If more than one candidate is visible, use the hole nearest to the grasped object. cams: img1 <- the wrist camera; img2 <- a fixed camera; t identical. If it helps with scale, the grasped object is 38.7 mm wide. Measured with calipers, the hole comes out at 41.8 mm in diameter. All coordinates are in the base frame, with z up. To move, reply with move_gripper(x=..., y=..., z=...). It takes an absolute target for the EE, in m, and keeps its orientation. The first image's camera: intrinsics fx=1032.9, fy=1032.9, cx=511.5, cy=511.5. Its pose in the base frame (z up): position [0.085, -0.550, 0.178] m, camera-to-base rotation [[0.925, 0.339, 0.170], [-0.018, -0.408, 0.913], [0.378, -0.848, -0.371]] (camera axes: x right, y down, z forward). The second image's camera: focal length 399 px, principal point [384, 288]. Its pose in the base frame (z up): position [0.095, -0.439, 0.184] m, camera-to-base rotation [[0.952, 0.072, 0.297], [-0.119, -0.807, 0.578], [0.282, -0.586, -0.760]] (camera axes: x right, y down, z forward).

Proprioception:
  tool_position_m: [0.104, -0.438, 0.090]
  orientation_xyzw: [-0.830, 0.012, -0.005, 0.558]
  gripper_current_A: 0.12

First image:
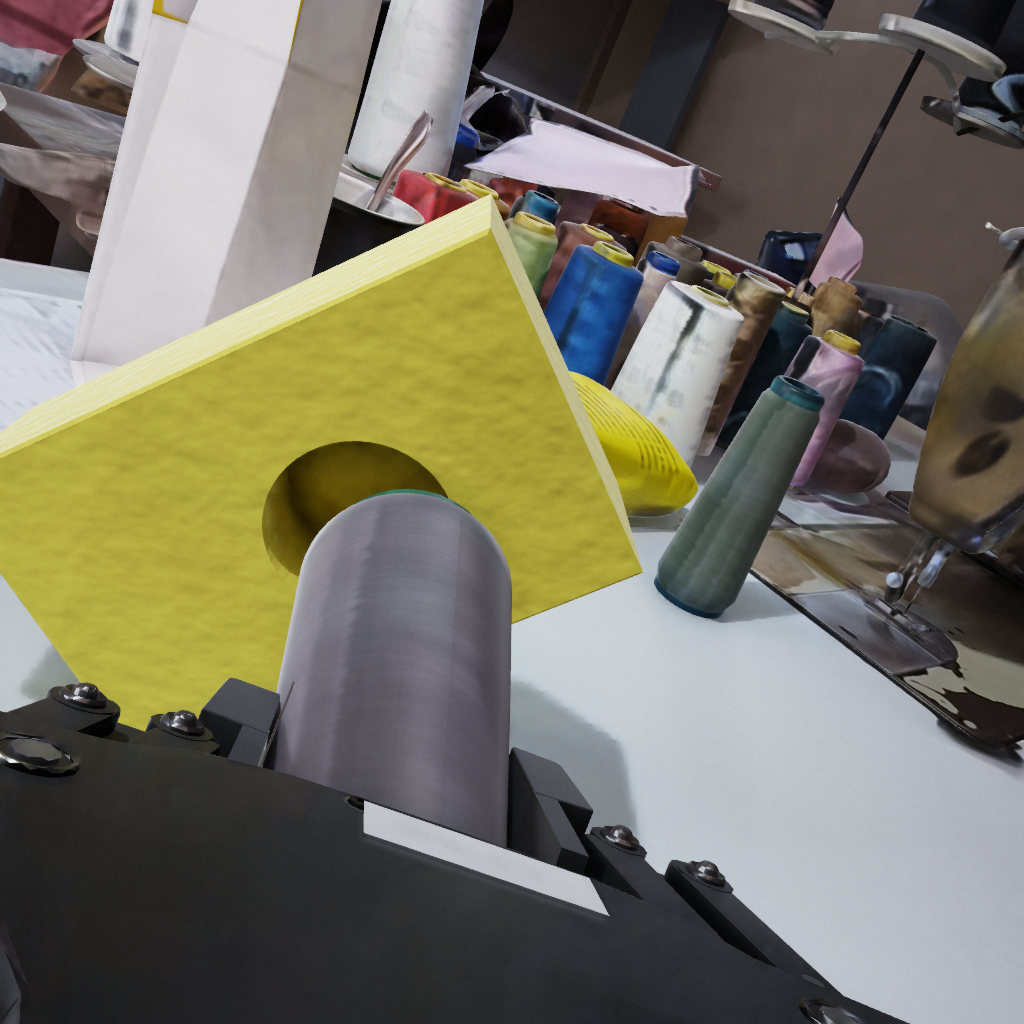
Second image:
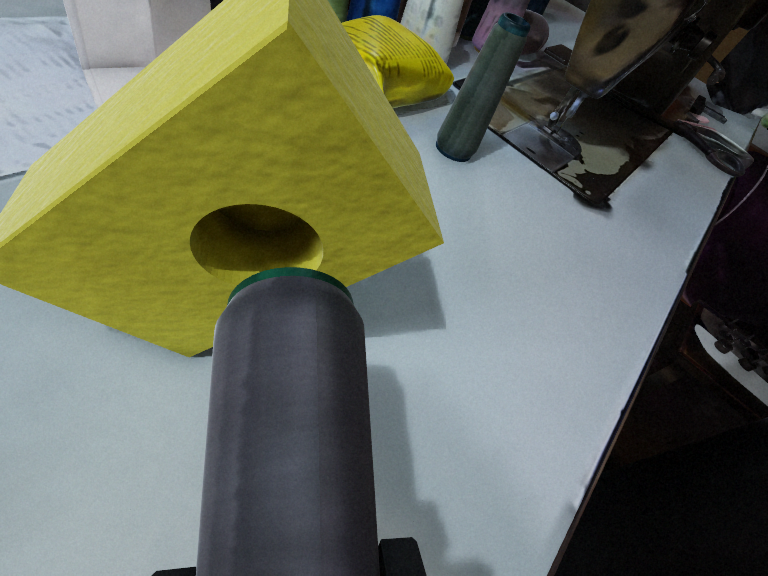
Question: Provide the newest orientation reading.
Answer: [-0.830, 0.012, -0.005, 0.558]
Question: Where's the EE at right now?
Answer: [0.104, -0.438, 0.090]
